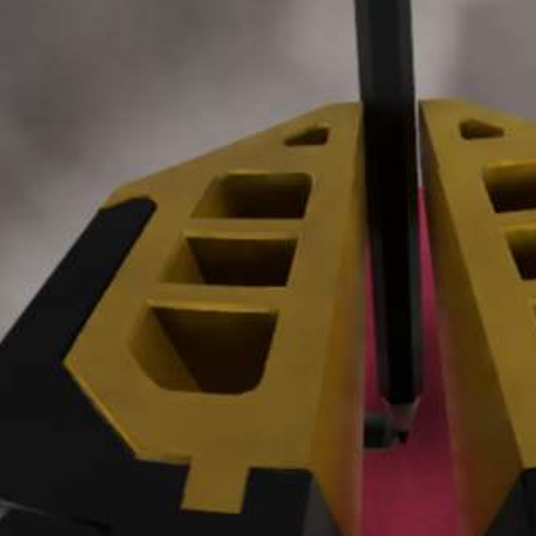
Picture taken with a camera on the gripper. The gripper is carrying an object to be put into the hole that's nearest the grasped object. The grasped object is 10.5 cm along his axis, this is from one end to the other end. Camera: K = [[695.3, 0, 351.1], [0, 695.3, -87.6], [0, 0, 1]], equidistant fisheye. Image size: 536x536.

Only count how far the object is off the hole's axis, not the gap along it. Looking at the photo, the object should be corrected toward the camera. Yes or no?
No

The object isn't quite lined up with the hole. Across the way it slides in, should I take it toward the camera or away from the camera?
away

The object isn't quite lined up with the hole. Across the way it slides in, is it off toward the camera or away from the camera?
toward

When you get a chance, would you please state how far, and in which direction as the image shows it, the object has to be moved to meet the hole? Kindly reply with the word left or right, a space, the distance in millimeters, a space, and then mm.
left 5.1 mm

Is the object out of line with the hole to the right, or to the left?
right

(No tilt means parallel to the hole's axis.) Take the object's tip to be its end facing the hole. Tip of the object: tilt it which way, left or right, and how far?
8.1° to the left

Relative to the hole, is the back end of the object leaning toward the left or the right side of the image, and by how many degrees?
Toward the left side, 8.1 degrees

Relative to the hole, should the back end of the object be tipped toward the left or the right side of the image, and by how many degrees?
Toward the right side, 8.1 degrees

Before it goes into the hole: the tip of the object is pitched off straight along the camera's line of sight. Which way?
Toward the lens

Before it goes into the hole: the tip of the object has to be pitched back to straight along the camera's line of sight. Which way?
Away from the lens
